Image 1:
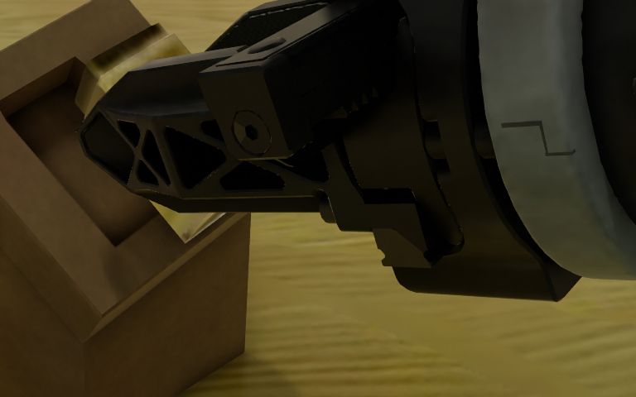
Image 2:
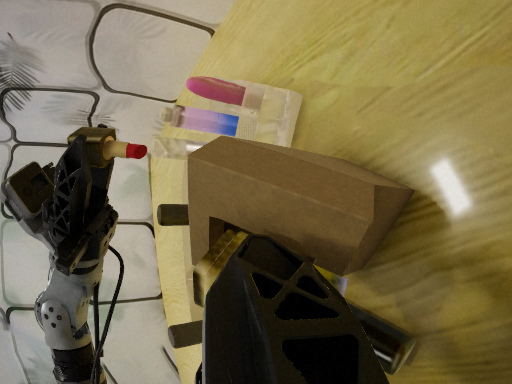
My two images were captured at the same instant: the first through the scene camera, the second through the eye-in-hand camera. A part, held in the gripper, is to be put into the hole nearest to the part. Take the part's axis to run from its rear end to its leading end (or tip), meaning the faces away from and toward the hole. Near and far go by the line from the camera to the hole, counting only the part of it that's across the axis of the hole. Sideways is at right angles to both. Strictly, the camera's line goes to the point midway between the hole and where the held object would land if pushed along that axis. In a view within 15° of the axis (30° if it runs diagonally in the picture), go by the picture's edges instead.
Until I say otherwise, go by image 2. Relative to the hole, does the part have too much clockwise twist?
Yes.
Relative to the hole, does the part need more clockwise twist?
No.
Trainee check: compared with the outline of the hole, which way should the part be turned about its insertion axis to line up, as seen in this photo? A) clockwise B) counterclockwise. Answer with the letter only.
B
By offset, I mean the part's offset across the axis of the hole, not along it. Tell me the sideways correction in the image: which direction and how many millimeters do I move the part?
Left, 9.9 mm
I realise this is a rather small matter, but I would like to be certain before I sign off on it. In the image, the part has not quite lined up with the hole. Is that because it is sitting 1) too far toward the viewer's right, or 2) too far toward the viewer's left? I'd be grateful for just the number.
1
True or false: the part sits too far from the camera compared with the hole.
False
